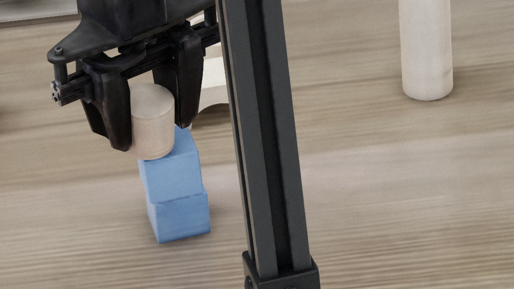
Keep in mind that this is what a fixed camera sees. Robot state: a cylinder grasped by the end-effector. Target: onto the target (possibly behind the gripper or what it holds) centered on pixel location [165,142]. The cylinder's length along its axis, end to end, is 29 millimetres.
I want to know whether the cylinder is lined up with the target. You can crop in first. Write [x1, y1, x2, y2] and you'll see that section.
[50, 60, 210, 220]
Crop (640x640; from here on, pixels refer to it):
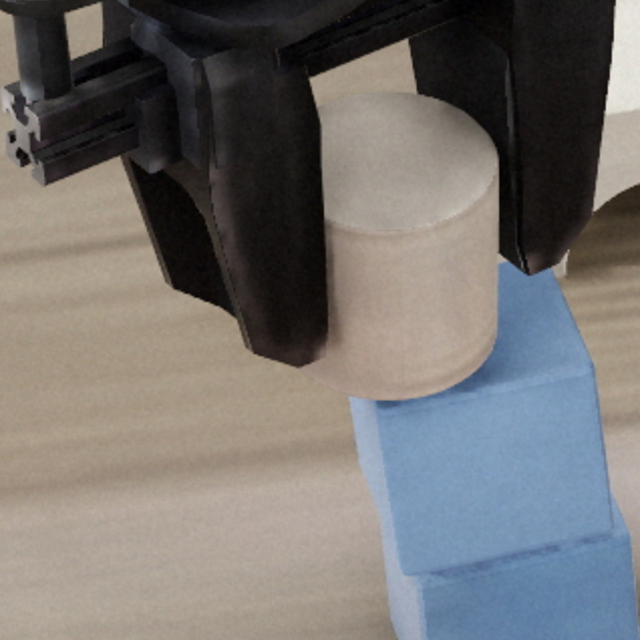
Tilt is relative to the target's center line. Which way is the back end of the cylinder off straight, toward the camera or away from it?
Toward the camera, by 6°.
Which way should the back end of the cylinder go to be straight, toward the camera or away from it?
Away from the camera, by 6°.
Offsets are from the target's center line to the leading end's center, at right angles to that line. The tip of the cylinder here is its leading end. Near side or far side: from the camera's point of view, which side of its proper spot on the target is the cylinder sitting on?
Near side
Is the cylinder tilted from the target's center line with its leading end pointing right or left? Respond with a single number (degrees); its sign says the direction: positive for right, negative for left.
-5
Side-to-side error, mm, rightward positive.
-9.8 mm
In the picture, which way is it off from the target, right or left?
left
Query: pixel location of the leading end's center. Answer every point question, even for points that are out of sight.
[387, 331]
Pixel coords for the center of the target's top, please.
[462, 328]
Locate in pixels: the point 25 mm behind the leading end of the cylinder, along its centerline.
[387, 184]
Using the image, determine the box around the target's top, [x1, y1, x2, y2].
[331, 248, 596, 409]
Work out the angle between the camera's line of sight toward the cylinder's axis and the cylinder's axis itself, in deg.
49°
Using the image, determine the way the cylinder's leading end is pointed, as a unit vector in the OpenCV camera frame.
[-0.03, 0.76, 0.65]
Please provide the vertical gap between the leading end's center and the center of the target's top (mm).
4.6 mm
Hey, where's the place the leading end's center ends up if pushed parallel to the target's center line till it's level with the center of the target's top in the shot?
[391, 360]
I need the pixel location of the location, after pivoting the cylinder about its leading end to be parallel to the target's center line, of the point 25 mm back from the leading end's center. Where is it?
[368, 173]
